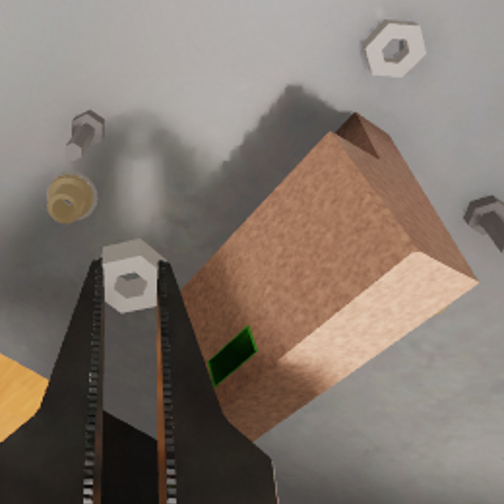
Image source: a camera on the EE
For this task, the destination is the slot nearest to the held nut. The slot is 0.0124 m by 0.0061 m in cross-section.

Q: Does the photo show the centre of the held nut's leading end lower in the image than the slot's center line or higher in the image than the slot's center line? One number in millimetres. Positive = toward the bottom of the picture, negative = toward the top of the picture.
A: -6.0
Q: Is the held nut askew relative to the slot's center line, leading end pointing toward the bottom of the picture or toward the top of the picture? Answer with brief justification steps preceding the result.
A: Leading end at (156, 296)
10 mm back along its center line: (116, 265)
If it were straight, that would be at (108, 279)
The difference has a component of 15.4 px toward the top of the picture
At about 5.83 px/mm, that's 15.4 / 5.83 = 2.6 mm
Its rear end leans asin(2.6 / 10) = 15° that way, so its leading end points toward the bottom of the picture
Answer: Down
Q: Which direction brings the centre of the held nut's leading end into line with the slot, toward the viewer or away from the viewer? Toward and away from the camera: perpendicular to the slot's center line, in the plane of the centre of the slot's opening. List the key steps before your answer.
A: Leading end at (156, 296), slot at (231, 356)
Gap along the axis ≈ 23.3 mm
Pushed straight in, it lands at (256, 333)
Its miss has a component of 16.4 px toward the viewer
Scale that way ≈ 3.33 px/mm
Offset = 16.4 / 3.33 = 4.9 mm
Answer: Away
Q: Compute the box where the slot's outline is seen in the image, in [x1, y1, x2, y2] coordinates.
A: [209, 327, 255, 385]
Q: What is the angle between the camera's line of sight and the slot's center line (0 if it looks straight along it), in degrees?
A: 52°
